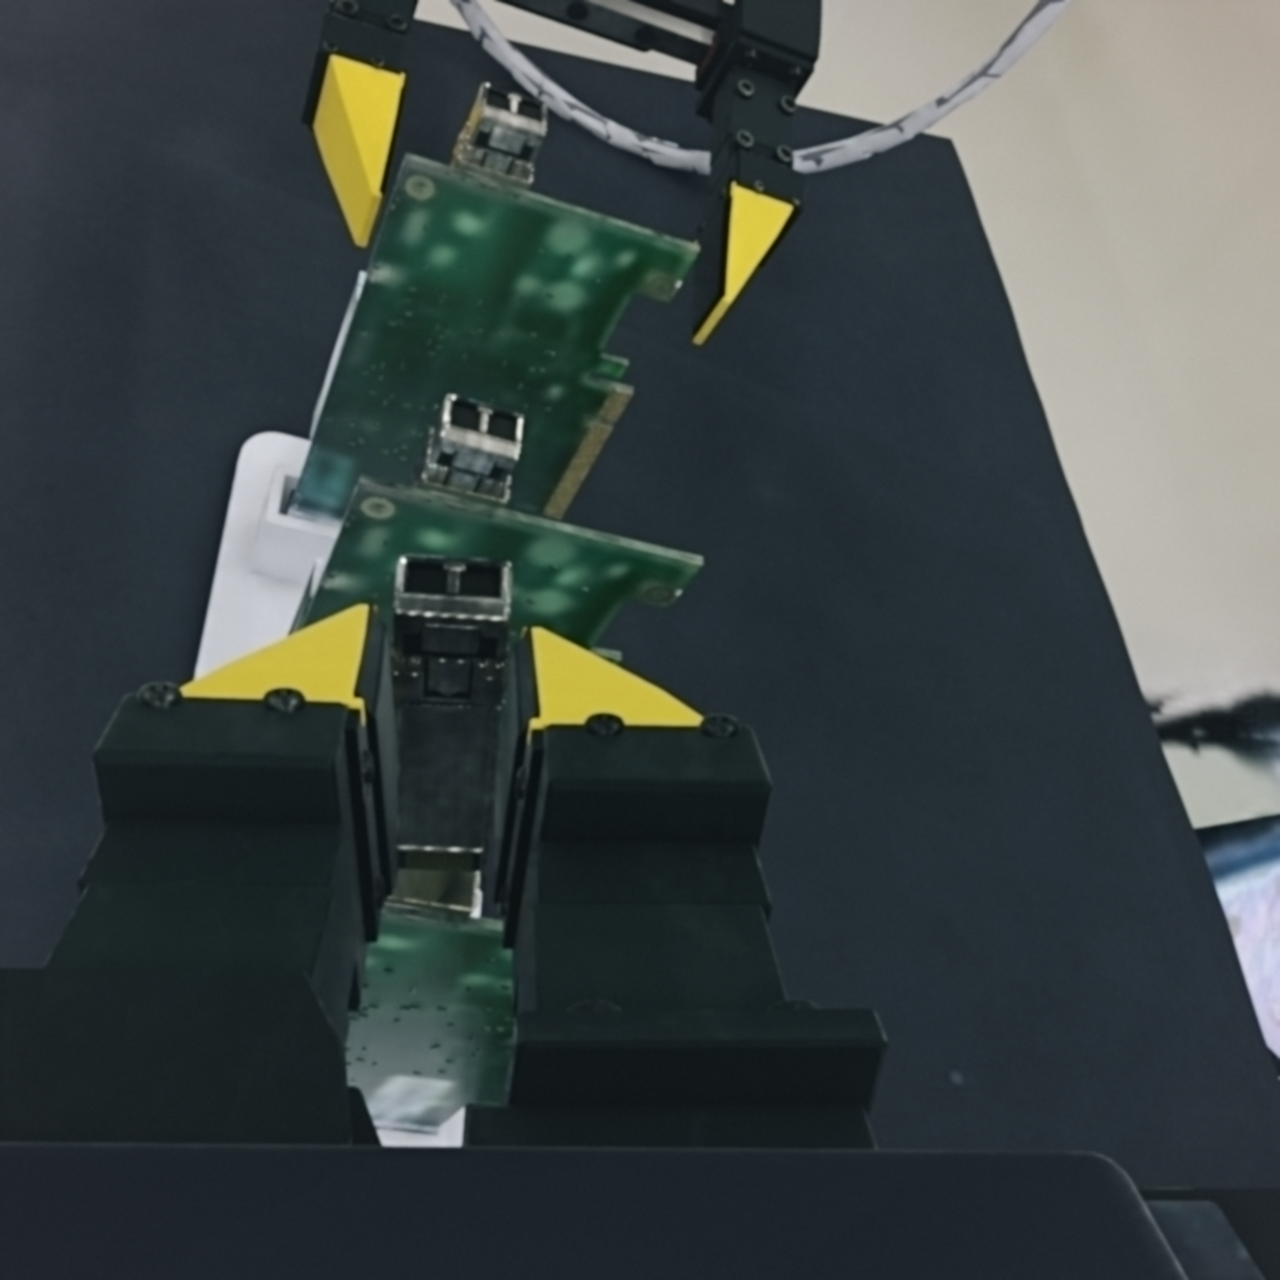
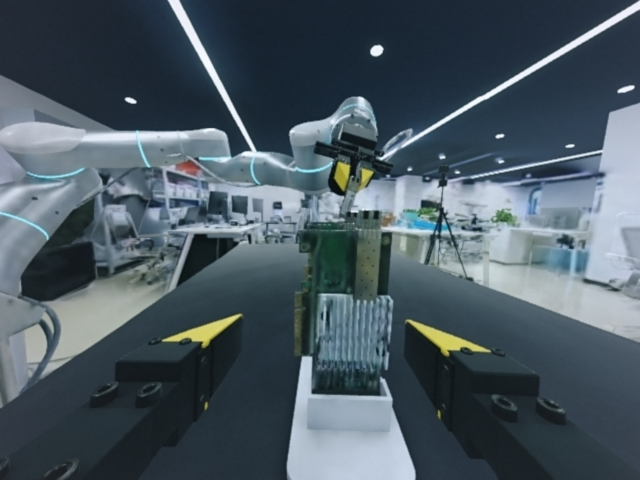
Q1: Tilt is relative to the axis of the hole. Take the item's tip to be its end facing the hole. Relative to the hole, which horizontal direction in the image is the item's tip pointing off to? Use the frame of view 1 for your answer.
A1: Right
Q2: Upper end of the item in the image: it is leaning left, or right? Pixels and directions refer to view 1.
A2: left
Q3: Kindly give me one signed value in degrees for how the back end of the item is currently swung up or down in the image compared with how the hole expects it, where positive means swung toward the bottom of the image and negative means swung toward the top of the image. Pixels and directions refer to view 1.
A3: -14°
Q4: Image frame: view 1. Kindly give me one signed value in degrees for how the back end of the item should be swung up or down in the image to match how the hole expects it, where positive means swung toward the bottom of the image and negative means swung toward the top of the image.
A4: +14°
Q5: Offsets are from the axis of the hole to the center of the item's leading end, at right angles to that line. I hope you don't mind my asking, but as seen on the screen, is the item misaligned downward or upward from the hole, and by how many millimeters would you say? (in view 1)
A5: Downward, 2 mm
